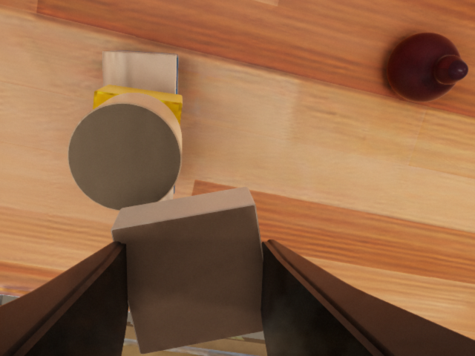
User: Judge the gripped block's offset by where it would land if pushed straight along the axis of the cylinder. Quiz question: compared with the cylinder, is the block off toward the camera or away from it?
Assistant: Away from it

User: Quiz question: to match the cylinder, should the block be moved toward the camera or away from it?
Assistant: Toward it

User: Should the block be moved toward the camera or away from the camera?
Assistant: toward the camera

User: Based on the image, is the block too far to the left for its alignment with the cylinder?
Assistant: No

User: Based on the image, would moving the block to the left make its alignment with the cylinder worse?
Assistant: No

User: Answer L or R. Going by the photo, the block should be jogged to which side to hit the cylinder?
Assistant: L

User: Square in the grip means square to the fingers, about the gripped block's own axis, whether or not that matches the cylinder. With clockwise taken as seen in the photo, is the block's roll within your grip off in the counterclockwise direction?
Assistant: Yes

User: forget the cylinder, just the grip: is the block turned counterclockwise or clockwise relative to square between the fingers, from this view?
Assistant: counterclockwise

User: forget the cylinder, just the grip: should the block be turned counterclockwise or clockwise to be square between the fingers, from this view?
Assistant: clockwise
